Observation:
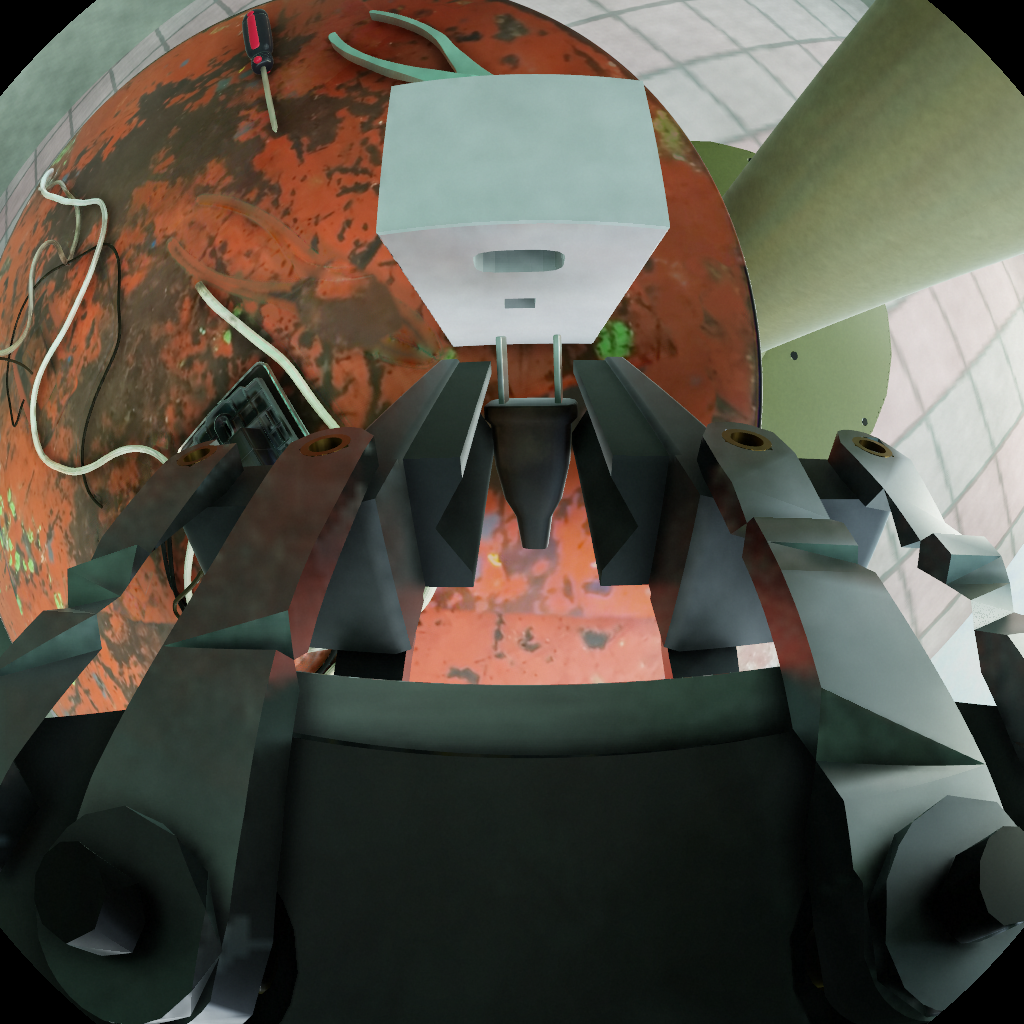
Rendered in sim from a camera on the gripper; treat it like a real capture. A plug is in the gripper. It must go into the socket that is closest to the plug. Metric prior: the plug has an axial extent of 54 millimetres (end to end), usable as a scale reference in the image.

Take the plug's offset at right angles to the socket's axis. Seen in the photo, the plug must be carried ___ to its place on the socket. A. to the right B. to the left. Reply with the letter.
B
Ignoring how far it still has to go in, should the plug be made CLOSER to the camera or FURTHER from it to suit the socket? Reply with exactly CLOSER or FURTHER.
FURTHER
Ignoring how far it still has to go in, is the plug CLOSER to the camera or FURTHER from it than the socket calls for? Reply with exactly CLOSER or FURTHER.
CLOSER
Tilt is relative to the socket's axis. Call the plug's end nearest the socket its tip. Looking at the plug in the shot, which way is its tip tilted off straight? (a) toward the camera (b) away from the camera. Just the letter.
a
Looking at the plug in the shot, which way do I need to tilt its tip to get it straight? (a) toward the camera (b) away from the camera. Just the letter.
b
